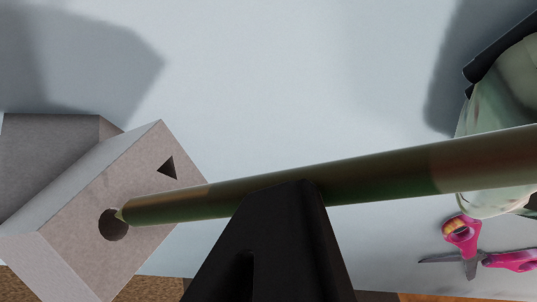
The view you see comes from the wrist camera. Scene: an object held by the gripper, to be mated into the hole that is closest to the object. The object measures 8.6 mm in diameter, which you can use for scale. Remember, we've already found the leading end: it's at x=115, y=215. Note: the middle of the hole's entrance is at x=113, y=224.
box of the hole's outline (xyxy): [98, 207, 128, 241]
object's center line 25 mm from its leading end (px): x=163, y=208
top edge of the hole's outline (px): x=111, y=207
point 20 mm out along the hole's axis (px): x=150, y=219
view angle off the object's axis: 29.8 degrees
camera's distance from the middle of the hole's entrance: 16.4 cm
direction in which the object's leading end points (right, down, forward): [-0.72, 0.16, 0.68]
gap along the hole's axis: 2.5 mm
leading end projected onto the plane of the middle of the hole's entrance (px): x=111, y=216

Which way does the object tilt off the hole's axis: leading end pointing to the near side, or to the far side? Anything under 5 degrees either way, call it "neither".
neither

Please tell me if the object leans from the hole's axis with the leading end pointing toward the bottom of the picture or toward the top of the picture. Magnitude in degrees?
0.7 degrees up
